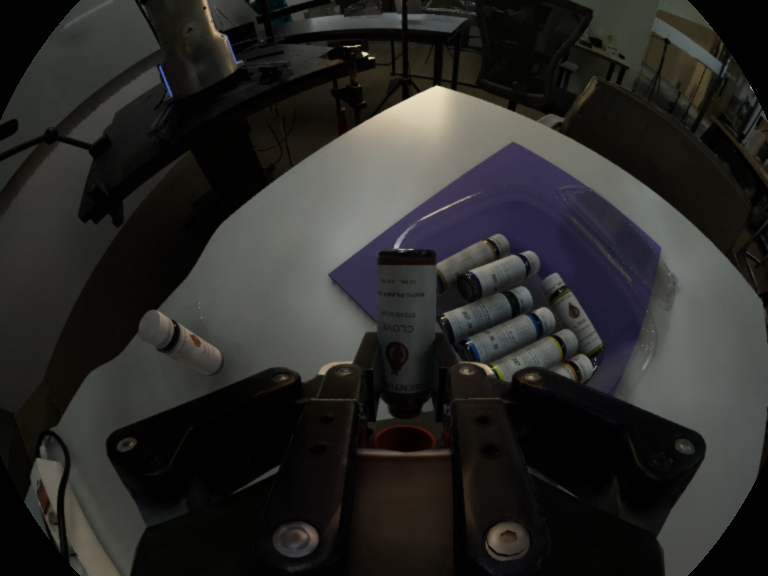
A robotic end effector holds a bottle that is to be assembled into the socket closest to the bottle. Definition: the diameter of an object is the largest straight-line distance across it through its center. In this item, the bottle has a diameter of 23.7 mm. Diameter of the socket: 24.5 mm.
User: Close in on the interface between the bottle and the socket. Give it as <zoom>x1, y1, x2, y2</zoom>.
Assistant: <zoom>230, 200, 590, 560</zoom>
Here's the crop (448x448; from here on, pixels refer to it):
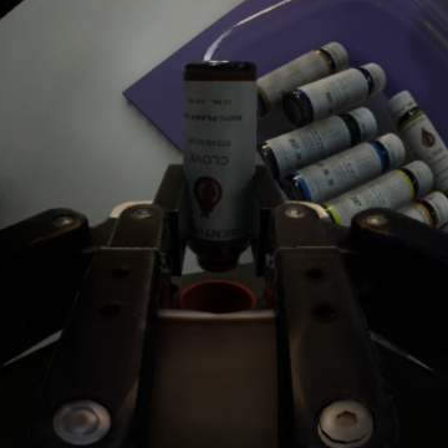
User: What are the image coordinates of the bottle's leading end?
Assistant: (217, 261)
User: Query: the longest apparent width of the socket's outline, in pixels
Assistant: 69 px
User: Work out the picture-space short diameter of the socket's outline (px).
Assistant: 39 px
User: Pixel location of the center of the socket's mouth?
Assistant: (217, 300)
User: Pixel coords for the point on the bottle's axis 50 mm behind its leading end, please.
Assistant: (219, 123)
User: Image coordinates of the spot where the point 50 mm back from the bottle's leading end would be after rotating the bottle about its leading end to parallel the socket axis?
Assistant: (223, 123)
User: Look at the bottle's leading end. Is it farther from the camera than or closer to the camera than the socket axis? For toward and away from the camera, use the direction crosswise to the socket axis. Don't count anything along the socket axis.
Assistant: farther
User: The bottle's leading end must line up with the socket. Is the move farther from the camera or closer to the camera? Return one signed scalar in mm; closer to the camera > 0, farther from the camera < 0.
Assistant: 7.4
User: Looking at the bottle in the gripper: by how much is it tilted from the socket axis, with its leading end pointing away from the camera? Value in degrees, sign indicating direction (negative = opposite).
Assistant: 1
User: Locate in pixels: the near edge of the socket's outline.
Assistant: (216, 320)
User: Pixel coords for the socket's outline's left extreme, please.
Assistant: (183, 298)
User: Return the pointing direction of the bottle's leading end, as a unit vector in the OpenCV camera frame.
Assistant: [0.00, 0.99, 0.10]
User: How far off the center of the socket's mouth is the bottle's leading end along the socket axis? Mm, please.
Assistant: 12.3 mm
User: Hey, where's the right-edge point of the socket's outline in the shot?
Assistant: (252, 300)
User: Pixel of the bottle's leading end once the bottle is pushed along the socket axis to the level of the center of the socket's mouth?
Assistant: (216, 288)
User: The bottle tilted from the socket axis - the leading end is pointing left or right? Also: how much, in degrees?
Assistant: right, 1°
